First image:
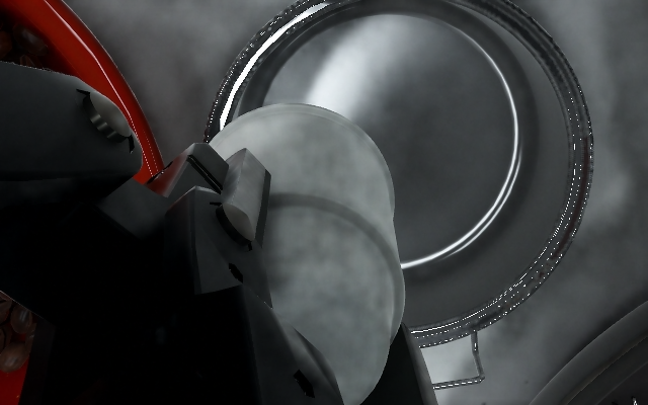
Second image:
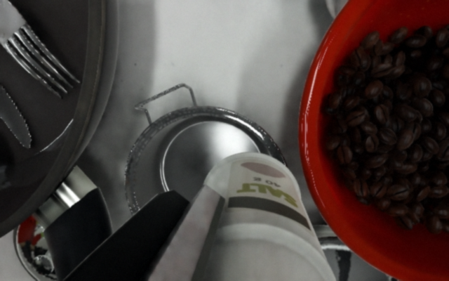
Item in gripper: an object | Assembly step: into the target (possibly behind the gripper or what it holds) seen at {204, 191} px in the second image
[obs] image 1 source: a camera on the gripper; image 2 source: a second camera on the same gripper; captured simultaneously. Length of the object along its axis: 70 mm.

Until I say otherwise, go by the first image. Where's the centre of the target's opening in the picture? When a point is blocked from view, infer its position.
(398, 176)
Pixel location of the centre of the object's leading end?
(292, 202)
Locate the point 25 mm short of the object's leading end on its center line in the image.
(292, 243)
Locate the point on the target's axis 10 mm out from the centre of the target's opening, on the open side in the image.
(403, 188)
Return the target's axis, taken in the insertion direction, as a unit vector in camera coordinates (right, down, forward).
[-0.02, -0.31, 0.95]
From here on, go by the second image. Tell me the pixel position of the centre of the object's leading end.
(249, 198)
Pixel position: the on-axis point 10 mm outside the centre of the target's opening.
(201, 199)
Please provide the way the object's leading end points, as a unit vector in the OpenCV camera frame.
[0.11, -0.17, 0.98]
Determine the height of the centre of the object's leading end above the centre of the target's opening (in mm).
20.3
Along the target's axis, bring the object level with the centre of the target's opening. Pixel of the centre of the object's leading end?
(248, 182)
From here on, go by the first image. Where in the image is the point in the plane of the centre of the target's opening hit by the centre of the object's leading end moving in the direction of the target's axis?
(293, 177)
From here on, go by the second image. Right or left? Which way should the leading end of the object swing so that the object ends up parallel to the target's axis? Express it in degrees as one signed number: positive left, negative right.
1.0
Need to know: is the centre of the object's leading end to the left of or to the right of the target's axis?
Right
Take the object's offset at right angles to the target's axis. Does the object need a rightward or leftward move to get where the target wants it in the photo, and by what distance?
Leftward, 24.0 mm
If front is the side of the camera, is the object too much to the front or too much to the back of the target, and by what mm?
Too much to the front, 11.2 mm.
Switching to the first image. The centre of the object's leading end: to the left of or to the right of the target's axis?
Left
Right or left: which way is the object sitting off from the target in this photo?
left
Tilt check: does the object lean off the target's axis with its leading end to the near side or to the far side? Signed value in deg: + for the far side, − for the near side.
-0.8
